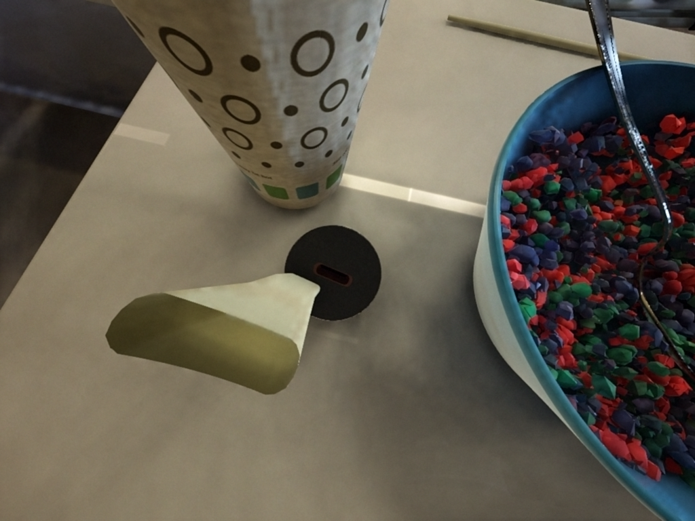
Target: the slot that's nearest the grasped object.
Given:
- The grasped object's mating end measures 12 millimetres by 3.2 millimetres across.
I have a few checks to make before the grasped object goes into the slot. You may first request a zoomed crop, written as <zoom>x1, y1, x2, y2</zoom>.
<zoom>240, 220, 380, 360</zoom>
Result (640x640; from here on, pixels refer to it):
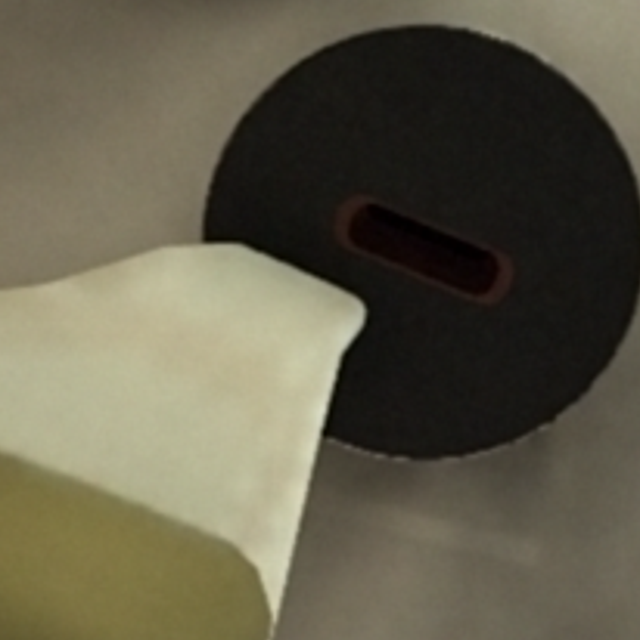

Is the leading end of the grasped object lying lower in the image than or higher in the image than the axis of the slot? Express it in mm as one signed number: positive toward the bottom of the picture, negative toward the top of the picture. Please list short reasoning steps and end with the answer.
Leading end at (292, 289), slot at (423, 250)
Gap along the axis ≈ 5.1 mm
Pushed straight in, it lands at (302, 275)
Its miss has a component of 25.6 px toward the bottom of the picture
Scale that way ≈ 12.13 px/mm
Offset = 25.6 / 12.13 = 2.1 mm
=> +2.1

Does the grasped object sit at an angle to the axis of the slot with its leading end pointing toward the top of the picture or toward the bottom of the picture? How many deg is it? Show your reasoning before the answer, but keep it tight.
Leading end at (292, 289)
50 mm back along its center line: (140, 325)
If it were straight, that would be at (63, 603)
The difference has a component of 267.3 px toward the top of the picture
At about 26.87 px/mm, that's 267.3 / 26.87 = 9.9 mm
Its rear end leans asin(9.9 / 50) = 11° that way, so its leading end points toward the bottom of the picture
=> Down, 11°

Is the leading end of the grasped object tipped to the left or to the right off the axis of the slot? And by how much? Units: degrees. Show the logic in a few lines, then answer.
Leading end at (292, 289)
50 mm back along its center line: (140, 325)
If it were straight, that would be at (63, 603)
The difference has a component of 80.2 px to the right
At about 28.15 px/mm, that's 80.2 / 28.15 = 2.8 mm
Its rear end leans asin(2.8 / 50) = 3° that way, so its leading end points to the left
=> Left, 3°

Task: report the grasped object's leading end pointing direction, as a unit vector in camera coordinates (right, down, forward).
[-0.06, 0.06, 1.00]

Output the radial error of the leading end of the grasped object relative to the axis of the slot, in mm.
10.0 mm
